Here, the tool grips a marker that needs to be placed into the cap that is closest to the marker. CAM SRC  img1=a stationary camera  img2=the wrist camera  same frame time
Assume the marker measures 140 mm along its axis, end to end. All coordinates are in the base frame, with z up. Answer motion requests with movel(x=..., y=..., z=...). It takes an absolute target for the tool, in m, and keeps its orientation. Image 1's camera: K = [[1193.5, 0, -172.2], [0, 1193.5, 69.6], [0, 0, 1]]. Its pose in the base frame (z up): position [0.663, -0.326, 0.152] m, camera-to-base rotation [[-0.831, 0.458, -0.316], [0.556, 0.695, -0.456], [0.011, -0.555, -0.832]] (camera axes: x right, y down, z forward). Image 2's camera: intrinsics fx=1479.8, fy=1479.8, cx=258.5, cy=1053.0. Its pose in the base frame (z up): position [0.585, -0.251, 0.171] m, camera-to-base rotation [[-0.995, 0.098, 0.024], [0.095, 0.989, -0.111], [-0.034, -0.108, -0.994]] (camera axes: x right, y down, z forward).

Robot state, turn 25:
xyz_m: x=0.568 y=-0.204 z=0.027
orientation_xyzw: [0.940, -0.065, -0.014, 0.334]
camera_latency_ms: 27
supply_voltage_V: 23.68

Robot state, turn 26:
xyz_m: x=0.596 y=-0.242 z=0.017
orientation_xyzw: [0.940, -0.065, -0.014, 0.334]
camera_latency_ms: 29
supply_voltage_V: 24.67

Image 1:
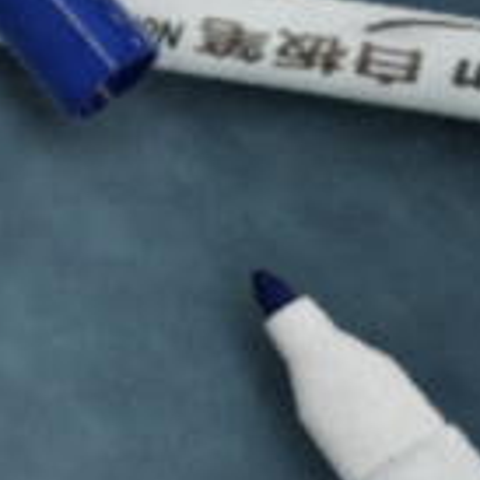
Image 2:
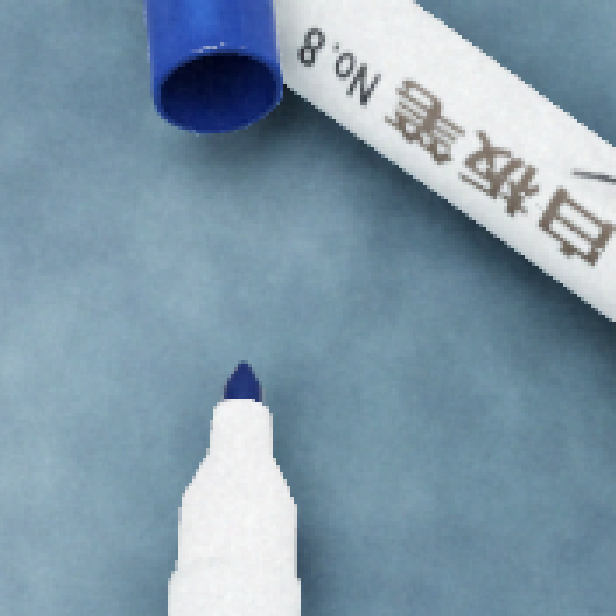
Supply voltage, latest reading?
24.67 V
